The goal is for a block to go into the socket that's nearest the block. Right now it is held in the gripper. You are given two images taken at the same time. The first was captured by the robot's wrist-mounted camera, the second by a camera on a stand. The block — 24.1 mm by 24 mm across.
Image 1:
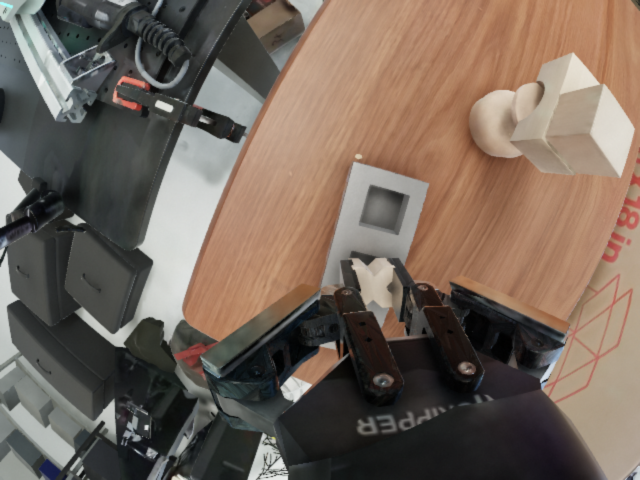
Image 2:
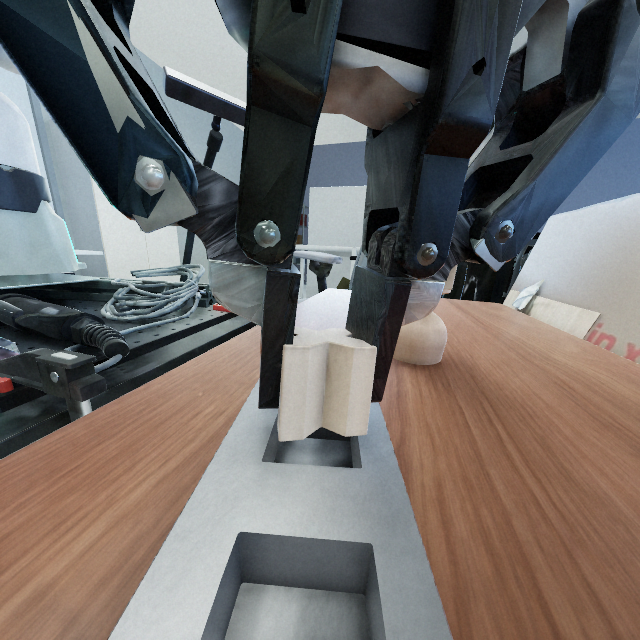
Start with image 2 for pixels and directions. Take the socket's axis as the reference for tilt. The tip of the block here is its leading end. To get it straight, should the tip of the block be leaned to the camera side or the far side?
Lean it 6.6° to the far side.
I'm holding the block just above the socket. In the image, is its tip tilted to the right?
No
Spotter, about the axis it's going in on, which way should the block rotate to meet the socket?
Clockwise
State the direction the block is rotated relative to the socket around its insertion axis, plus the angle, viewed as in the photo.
counterclockwise, 14.6°
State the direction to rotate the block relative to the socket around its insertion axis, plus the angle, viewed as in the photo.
clockwise, 14.6°
